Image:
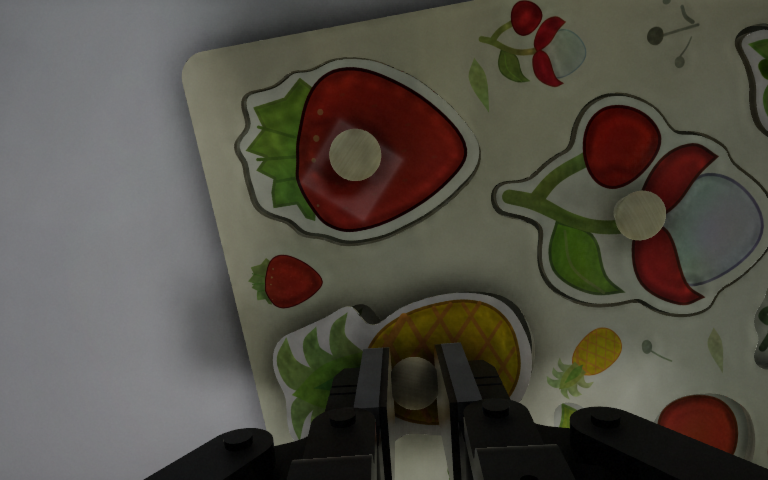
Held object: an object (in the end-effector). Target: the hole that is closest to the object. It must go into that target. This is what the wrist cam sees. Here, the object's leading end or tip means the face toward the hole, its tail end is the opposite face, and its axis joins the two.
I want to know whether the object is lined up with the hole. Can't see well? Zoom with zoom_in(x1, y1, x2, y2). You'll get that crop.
zoom_in(190, 60, 610, 480)
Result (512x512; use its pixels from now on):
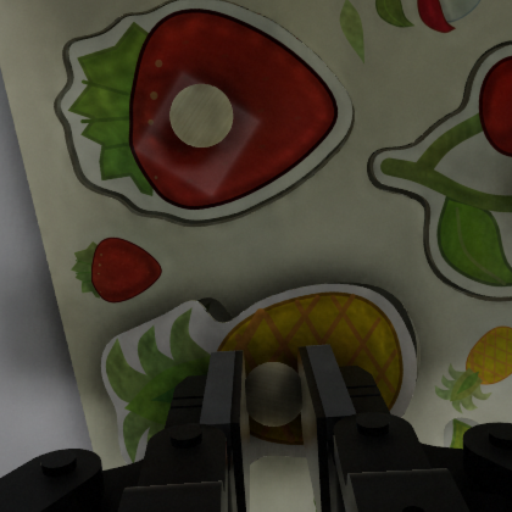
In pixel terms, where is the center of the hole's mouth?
(272, 373)
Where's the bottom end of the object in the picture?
(260, 374)
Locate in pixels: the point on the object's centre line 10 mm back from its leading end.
(261, 380)
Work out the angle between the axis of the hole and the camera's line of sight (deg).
23°
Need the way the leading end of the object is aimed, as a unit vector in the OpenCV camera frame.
[0.03, 0.09, 1.00]
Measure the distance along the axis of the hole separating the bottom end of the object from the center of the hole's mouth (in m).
0.0087 m
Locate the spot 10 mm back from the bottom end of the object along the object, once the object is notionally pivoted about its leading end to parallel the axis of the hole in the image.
(263, 393)
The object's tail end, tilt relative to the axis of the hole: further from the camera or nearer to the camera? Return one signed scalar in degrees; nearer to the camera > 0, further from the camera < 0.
16
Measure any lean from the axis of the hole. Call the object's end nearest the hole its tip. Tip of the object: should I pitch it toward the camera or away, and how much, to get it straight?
Toward, 16°
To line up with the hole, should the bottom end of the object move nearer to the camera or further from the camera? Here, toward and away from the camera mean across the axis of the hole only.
Further
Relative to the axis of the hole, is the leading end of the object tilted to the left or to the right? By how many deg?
0°
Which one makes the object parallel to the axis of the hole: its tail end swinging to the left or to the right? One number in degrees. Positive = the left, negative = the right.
0
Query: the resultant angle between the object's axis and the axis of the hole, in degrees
16°
